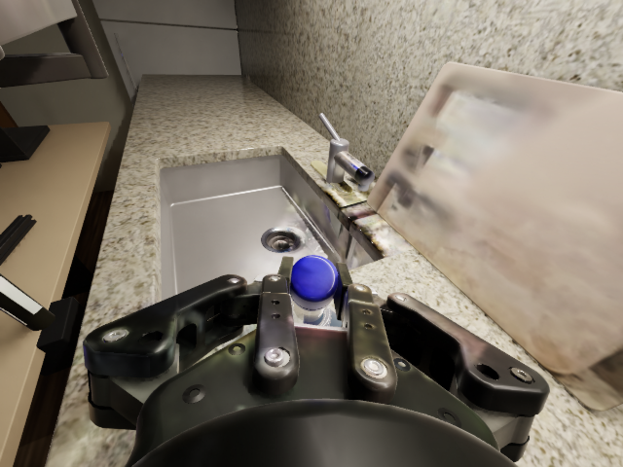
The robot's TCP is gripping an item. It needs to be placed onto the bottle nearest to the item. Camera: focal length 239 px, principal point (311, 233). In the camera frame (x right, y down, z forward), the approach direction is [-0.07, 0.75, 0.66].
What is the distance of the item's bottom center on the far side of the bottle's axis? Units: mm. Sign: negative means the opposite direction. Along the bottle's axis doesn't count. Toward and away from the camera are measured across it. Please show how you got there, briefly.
Bottom at (312, 288), bottle at (310, 295)
Gap along the axis ≈ 6.0 mm
Pushed straight on, it lands at (311, 293)
Its miss has a component of 2.2 px further from the camera
Scale that way ≈ 1.23 px/mm
Offset = 2.2 / 1.23 = 1.8 mm
=> 1.8
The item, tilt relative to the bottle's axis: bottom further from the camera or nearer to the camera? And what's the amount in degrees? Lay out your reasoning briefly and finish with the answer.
If it were straight, the item would be seen about 36° from end-on
It's seen about 19° from end-on
Its rear end leans 36 - 19 = 17° nearer to the camera, so its bottom points further from the camera
=> 17 degrees further
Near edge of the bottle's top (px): (308, 312)
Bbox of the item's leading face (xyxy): [289, 267, 334, 311]
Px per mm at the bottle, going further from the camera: 1.2
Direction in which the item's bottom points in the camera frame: [-0.06, 0.52, 0.85]
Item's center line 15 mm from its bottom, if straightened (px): (313, 274)
